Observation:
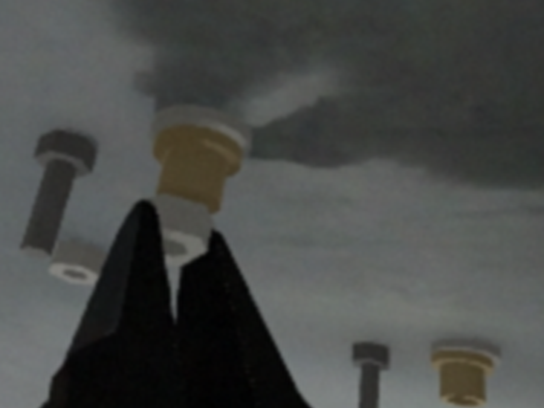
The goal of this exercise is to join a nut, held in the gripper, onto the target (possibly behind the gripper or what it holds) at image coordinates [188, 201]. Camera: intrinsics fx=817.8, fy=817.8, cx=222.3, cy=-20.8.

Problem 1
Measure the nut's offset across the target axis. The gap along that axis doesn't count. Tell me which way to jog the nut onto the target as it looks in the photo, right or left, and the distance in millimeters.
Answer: Right, 1.5 millimeters
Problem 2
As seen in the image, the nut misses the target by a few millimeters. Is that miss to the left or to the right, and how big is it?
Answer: To the left, 1.5 mm
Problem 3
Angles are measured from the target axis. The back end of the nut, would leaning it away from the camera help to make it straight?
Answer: Yes
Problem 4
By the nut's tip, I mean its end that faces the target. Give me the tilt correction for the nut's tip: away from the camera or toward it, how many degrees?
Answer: Toward the camera, 4.6°
